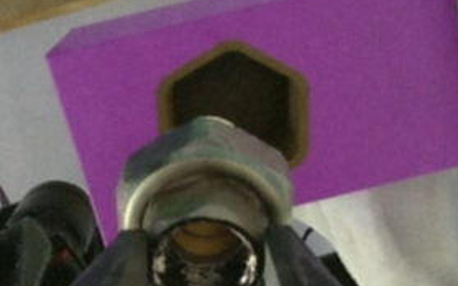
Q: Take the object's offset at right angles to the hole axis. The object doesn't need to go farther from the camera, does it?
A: Yes, it does.

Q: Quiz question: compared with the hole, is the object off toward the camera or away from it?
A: Toward it

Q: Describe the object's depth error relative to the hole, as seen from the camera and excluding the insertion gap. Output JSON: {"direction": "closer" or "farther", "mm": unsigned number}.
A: {"direction": "closer", "mm": 3}

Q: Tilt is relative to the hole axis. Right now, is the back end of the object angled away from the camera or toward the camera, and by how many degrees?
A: Away from the camera, 7 degrees

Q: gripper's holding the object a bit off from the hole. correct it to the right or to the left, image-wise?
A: to the right

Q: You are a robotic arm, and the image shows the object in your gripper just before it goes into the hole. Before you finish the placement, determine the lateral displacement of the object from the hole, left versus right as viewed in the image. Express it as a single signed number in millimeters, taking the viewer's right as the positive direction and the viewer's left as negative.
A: -8 mm
